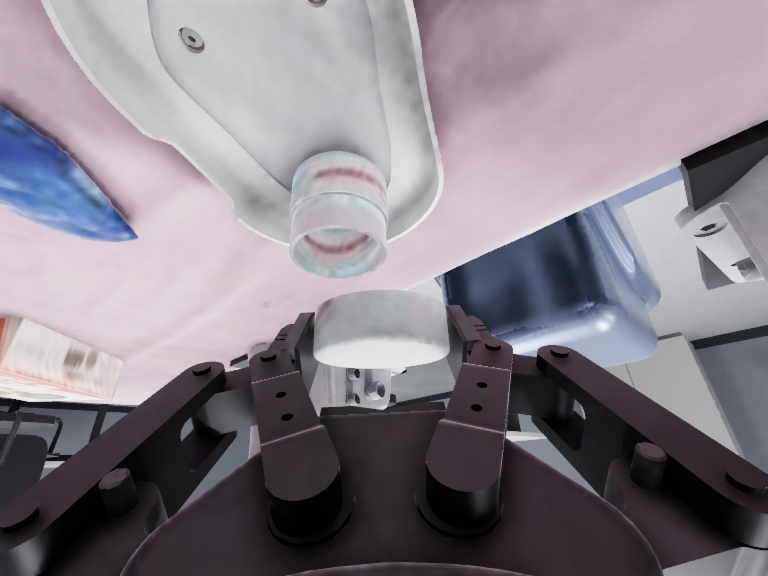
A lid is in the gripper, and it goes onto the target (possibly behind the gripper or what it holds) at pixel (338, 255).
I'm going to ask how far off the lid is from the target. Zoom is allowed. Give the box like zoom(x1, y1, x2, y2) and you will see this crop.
zoom(270, 130, 550, 410)
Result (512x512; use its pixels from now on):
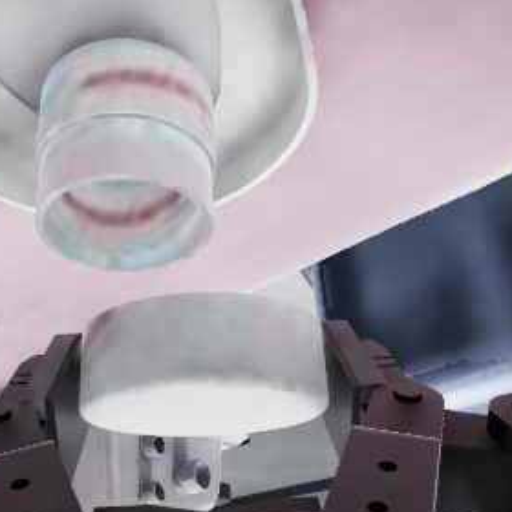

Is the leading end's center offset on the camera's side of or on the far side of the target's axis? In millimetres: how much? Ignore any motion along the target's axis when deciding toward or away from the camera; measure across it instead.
camera's side, 1 mm

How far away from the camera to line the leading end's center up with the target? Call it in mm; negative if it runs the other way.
1

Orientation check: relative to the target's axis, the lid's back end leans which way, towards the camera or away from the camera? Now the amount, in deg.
away, 5 degrees

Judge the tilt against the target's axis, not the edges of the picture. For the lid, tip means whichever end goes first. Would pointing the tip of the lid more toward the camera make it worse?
Yes
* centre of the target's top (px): (125, 229)
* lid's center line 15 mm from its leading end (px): (204, 398)
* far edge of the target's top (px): (130, 272)
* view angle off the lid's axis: 72 degrees
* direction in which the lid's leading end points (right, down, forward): [-0.03, -0.92, 0.38]
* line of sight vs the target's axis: 57 degrees
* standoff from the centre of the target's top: 30 mm
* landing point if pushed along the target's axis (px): (197, 226)
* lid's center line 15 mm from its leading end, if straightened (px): (204, 396)
